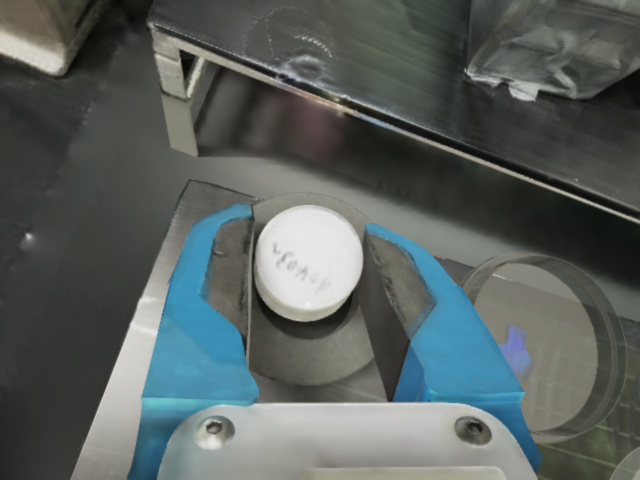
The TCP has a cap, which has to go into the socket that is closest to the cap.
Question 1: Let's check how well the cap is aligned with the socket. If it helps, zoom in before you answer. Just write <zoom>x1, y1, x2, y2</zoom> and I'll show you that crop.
<zoom>210, 150, 420, 360</zoom>
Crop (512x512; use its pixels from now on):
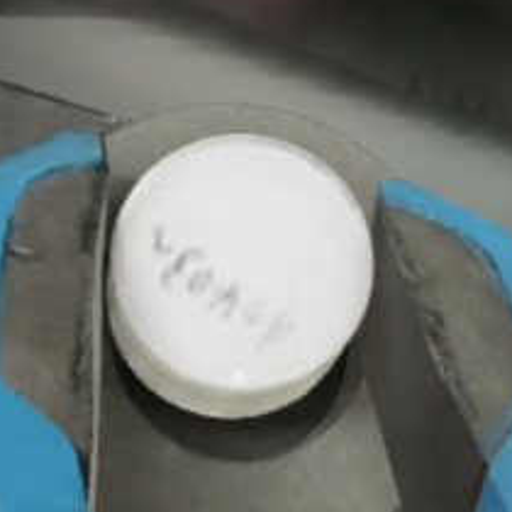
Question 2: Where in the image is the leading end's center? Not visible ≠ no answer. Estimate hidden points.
(231, 293)
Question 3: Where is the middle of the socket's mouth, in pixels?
(243, 325)
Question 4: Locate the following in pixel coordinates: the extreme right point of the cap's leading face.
(353, 295)
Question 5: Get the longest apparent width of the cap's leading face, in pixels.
247 px
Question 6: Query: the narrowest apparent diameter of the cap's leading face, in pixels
240 px
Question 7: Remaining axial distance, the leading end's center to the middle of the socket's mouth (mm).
Can't tell exactly when looking along the axis: about 0 to 13 mm. A side view would settle it.
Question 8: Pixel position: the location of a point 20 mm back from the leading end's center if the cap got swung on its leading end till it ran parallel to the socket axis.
(256, 267)
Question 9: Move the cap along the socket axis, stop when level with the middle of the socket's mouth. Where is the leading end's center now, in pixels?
(221, 303)
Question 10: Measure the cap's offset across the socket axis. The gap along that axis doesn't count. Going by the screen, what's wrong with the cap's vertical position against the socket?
It's high
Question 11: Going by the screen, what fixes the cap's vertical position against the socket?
Bring it lower
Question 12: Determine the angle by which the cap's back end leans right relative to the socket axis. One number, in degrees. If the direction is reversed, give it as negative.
-7
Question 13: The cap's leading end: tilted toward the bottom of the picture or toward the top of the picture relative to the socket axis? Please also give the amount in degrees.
down, 1°
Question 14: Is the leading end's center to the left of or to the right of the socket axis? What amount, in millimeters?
left, 3.8 mm
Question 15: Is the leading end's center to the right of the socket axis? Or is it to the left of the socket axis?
left
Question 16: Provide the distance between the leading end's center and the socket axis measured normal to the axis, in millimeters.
5.3 mm
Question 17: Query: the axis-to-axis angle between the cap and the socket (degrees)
7°
